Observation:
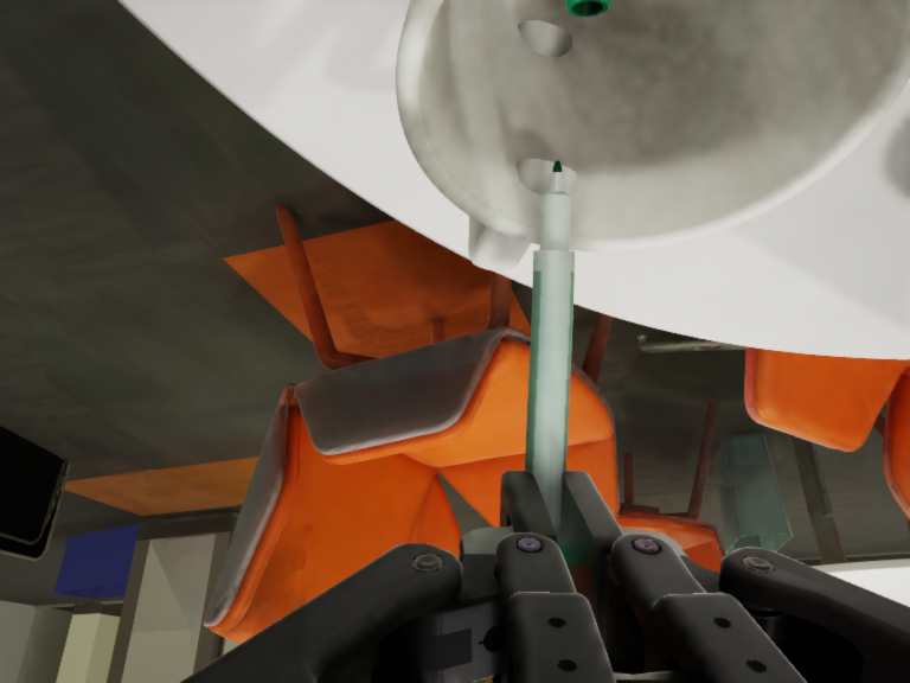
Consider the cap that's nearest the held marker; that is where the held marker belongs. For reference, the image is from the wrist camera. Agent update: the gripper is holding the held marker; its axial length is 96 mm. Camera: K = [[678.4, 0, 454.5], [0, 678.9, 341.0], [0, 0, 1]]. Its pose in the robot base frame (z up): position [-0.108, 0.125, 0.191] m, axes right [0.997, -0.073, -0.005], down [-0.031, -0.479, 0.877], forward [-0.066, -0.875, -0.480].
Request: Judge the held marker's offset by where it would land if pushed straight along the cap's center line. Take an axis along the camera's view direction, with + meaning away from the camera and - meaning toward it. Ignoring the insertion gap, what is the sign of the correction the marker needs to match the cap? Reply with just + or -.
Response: -

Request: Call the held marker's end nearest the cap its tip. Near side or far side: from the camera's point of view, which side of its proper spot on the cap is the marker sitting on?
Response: Far side

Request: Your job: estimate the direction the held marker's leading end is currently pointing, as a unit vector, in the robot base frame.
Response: [0.06, 0.54, -0.84]

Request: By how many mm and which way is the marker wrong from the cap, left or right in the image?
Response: 6 mm left

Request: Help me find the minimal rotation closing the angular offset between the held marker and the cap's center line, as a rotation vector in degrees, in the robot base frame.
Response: [-1, 0, 0]

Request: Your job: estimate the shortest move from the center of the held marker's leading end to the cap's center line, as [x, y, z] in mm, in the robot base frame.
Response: [5.6, 1.5, 1.3]

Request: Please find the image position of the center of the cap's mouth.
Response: (587, 8)

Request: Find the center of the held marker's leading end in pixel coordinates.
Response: (557, 160)

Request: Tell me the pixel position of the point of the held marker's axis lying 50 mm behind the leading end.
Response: (549, 369)

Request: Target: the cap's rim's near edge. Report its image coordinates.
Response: (588, 1)

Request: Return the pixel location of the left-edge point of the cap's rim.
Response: (571, 9)

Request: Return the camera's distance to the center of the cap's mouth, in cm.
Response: 17.7 cm

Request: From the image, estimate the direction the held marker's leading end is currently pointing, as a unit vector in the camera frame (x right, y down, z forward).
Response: [0.03, -1.00, -0.07]

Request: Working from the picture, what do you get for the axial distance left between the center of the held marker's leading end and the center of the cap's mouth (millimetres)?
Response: 34 mm

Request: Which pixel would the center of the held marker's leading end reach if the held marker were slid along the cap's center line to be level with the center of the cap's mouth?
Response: (562, 12)
